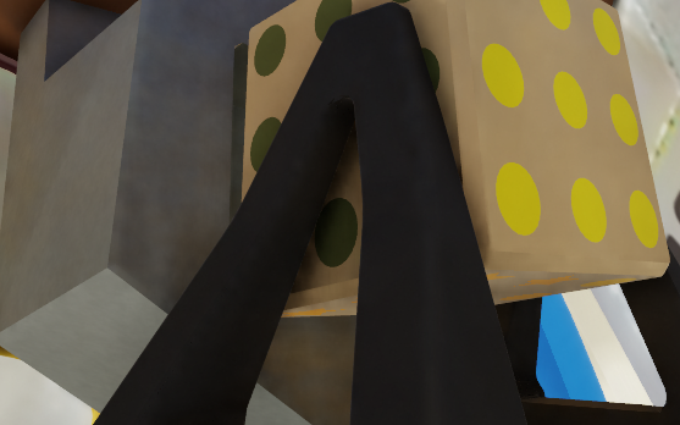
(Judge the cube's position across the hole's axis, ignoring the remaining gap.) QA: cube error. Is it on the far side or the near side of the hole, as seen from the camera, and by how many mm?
Near side, 16.7 mm
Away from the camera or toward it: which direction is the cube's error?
Toward the camera.
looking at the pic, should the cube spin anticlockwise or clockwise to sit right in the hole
clockwise
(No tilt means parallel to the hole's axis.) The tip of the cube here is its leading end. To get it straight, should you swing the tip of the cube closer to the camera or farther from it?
closer
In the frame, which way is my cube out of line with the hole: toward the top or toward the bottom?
bottom
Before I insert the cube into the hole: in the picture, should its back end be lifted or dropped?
Lifted
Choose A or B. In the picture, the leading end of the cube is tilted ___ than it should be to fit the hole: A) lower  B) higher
B
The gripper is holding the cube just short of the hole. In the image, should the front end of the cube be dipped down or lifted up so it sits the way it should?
down
